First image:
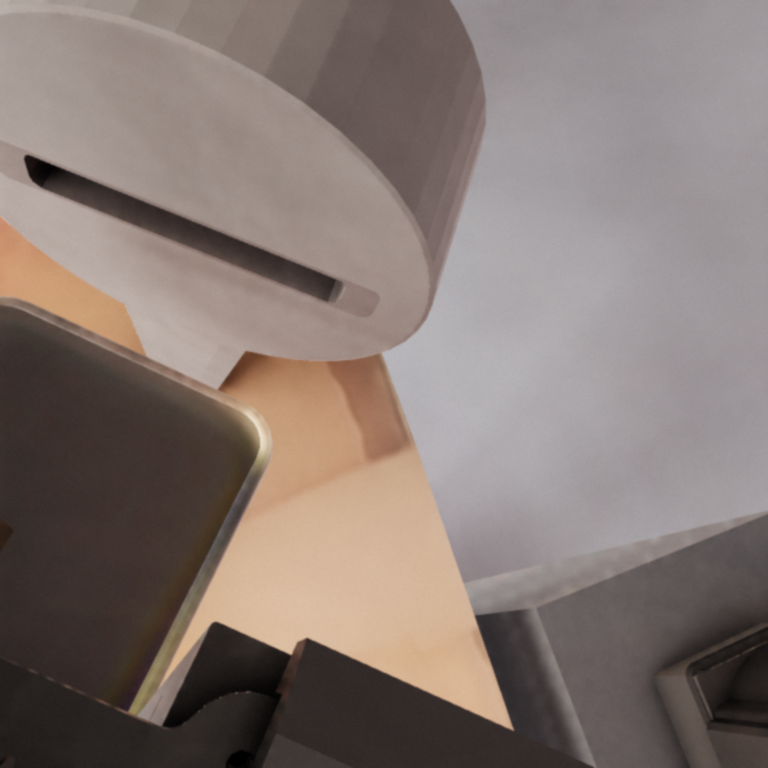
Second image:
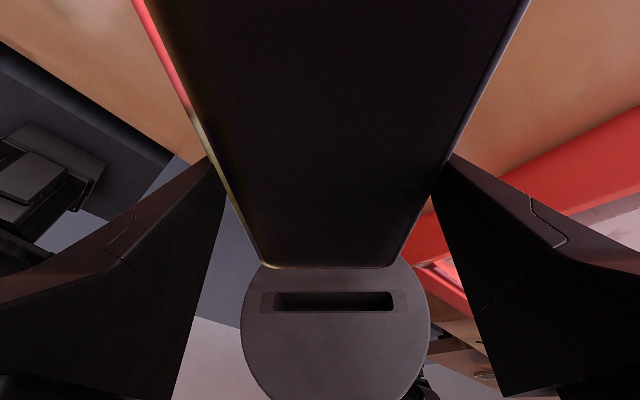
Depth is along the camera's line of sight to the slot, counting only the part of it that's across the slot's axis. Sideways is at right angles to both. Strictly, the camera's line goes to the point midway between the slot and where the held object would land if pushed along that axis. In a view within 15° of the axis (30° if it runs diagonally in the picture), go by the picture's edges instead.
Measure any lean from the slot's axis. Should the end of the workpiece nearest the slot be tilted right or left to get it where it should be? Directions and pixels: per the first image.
left
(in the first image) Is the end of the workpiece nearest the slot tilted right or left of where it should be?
right
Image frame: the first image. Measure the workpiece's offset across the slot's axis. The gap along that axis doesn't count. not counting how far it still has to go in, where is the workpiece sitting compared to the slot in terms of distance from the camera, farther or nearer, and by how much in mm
farther, 11.3 mm
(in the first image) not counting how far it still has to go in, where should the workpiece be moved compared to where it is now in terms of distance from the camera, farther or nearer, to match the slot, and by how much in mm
nearer, 11.3 mm
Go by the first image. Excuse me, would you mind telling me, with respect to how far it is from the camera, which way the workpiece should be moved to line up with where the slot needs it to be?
Nearer the camera
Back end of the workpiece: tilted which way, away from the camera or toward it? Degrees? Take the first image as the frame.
Toward the camera, 5°
